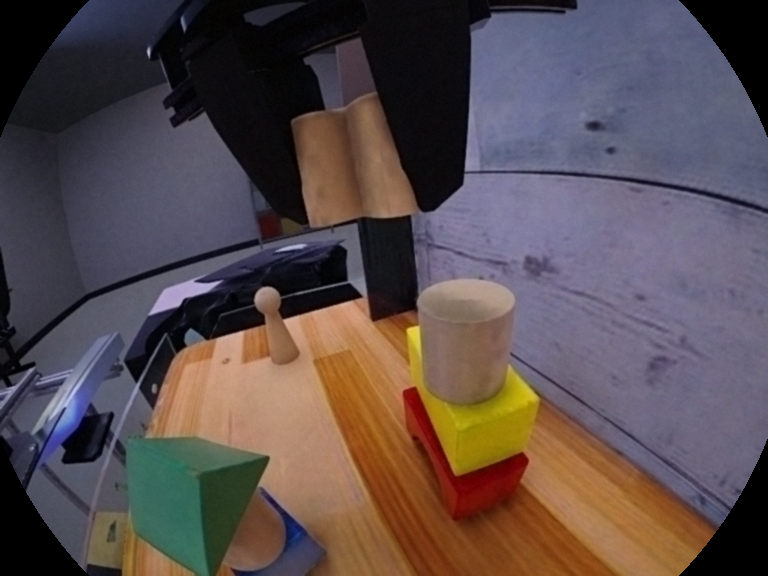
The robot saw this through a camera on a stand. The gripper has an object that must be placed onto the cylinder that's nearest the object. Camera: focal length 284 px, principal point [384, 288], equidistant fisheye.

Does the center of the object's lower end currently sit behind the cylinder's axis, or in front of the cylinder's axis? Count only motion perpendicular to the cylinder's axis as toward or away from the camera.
In front
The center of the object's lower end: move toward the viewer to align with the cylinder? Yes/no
No
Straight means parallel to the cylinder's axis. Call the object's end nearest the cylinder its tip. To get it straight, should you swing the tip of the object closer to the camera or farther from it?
closer
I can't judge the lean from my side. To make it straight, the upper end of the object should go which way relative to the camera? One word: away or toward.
away
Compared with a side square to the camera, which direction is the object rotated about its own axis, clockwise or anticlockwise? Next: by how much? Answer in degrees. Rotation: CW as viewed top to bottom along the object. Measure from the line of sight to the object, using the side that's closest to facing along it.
20.8 deg clockwise
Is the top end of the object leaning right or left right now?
Left
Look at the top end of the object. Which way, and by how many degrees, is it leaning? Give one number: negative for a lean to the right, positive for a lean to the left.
+3.0°
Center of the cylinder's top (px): [466, 296]
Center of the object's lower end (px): [375, 210]
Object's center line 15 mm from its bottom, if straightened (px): [367, 150]
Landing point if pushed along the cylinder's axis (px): [388, 308]
